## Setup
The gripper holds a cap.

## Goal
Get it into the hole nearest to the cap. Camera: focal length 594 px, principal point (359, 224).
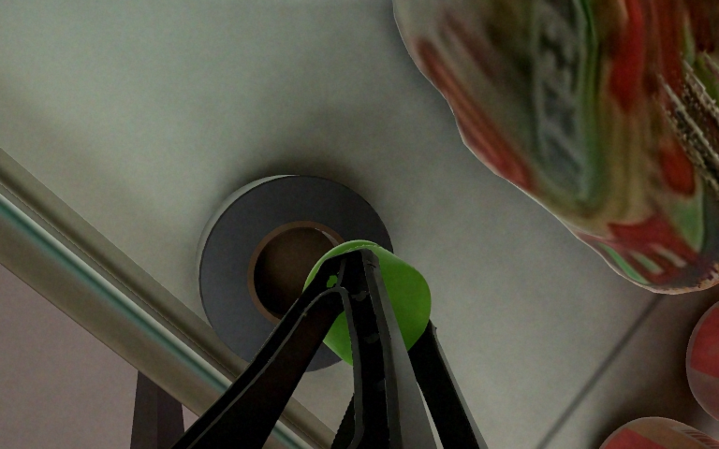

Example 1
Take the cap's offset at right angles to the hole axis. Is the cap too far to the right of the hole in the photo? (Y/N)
Y

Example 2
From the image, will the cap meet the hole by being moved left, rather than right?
Yes

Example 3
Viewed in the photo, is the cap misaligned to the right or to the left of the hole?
Right

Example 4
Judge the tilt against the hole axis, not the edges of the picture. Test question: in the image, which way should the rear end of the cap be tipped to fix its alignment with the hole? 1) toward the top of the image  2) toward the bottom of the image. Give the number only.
1

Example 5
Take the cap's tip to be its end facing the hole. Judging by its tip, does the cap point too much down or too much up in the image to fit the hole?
up

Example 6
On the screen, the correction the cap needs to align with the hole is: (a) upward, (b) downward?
(b) downward

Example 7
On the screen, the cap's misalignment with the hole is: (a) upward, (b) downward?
(a) upward

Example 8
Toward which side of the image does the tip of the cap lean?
Left

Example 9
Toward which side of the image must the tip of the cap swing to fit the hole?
Right
